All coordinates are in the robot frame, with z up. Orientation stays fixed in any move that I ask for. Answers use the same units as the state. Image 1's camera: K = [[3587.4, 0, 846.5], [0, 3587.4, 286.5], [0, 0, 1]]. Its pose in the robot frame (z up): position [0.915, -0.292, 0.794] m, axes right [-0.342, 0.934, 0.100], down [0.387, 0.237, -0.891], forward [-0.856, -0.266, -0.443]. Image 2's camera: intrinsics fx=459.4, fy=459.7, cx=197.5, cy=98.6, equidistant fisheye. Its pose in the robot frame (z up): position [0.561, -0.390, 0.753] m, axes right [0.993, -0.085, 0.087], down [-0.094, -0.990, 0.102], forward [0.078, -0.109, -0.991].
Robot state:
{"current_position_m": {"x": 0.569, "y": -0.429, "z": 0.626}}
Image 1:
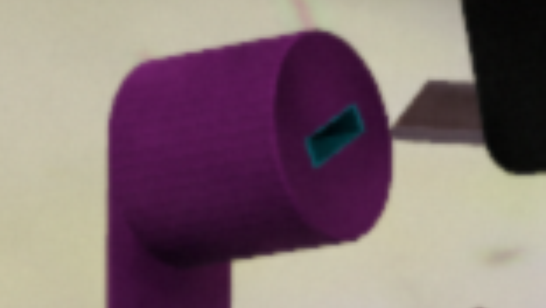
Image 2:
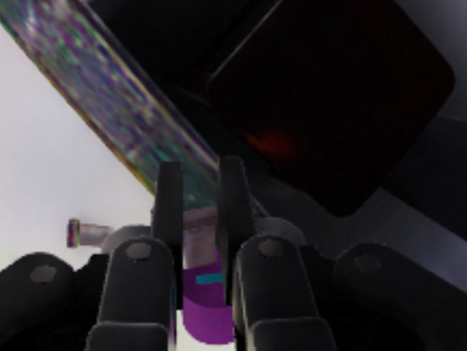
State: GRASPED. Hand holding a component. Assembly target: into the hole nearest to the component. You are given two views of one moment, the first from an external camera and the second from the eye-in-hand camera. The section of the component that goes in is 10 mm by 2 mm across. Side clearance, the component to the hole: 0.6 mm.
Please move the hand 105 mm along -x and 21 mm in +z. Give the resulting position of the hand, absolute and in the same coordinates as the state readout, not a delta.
{"x": 0.464, "y": -0.429, "z": 0.647}
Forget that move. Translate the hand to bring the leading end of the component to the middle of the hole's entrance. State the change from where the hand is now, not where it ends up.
{"x": 0.005, "y": -0.007, "z": -0.003}
